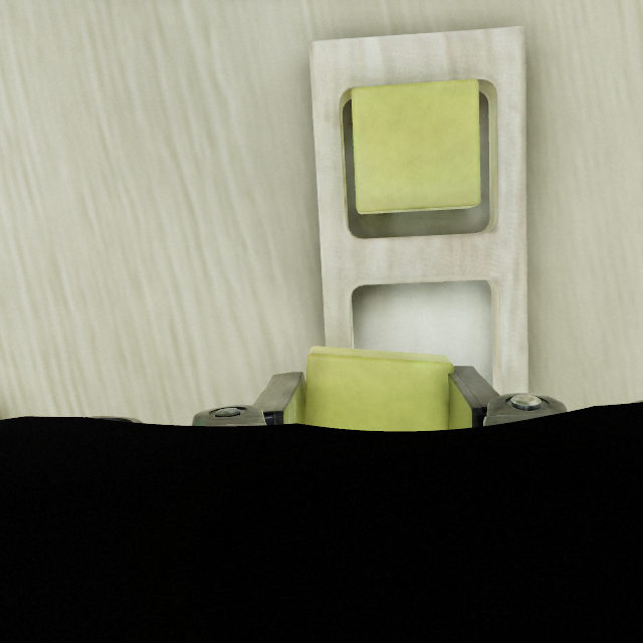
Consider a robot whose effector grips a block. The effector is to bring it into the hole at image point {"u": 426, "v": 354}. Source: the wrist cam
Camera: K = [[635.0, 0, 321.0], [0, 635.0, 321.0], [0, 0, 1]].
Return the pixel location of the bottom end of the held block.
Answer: (374,416)

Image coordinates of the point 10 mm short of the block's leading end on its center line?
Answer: (375,429)

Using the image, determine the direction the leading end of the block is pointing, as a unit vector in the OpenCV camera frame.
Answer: [0.06, -0.14, 0.99]

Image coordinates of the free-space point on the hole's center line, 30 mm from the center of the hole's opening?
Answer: (437,378)

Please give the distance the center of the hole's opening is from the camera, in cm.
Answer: 17.2 cm

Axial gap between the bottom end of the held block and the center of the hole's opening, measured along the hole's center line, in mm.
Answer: Can't tell exactly from nearly end-on: roughly 15 to 33 mm. A side view would help.

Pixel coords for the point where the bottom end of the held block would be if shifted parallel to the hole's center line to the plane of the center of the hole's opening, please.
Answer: (374,390)

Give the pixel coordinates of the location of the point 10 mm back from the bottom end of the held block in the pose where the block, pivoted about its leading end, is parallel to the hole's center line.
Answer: (374,428)

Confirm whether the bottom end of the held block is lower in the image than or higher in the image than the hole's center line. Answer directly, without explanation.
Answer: Lower

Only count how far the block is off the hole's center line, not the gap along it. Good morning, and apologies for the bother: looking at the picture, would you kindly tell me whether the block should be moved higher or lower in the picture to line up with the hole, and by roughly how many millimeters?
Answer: Higher, by 10.1 mm

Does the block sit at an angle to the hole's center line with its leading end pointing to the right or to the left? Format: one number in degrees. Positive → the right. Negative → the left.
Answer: -1

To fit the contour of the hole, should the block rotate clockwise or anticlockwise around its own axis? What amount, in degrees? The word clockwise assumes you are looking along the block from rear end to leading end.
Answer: 6 degrees anticlockwise

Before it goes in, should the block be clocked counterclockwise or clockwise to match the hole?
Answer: counterclockwise

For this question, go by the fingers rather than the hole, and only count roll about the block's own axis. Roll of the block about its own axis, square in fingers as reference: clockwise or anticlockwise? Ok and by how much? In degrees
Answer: 7 degrees clockwise
